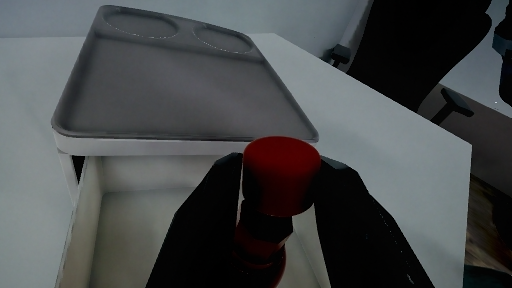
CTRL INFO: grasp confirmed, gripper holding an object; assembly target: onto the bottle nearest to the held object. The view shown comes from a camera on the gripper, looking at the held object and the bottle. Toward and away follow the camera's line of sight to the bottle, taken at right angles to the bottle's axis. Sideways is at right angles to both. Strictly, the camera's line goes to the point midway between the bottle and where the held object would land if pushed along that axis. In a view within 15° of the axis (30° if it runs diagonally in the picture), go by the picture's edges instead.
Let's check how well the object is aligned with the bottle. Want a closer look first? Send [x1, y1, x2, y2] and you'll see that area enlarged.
[180, 108, 360, 288]
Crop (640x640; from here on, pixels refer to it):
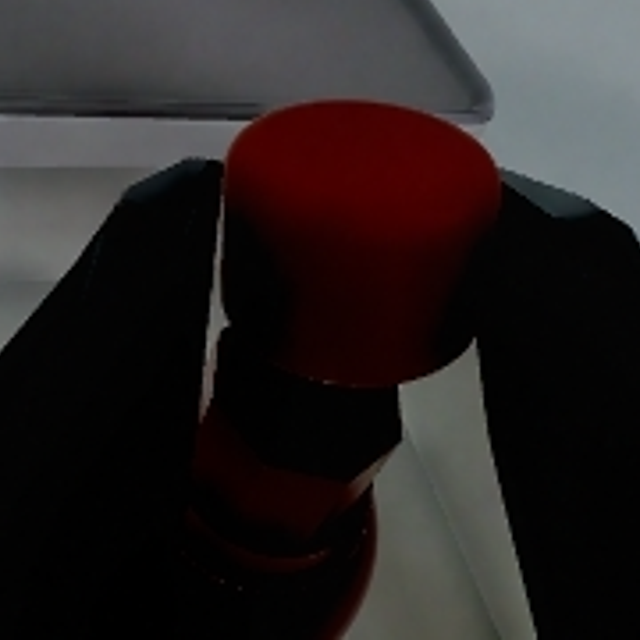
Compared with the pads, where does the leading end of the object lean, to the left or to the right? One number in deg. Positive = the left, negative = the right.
1
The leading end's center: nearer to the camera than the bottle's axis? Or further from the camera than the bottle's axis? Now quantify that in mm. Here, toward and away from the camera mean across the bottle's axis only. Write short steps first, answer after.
Leading end at (348, 298), bottle at (310, 382)
Gap along the axis ≈ 9.7 mm
Pushed straight on, it lands at (322, 346)
Its miss has a component of 37.3 px further from the camera
Scale that way ≈ 6.35 px/mm
Offset = 37.3 / 6.35 = 5.9 mm
Answer: Further, 5.9 mm
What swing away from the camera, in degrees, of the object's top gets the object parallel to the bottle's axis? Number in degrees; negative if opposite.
-7
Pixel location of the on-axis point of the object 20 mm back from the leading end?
(363, 149)
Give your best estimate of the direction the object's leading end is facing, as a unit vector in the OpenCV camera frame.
[-0.04, 0.90, 0.43]
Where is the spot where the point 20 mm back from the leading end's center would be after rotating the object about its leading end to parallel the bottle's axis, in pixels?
(414, 181)
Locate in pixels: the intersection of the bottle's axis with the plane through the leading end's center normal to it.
(337, 335)
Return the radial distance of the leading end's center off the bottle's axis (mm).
5.9 mm
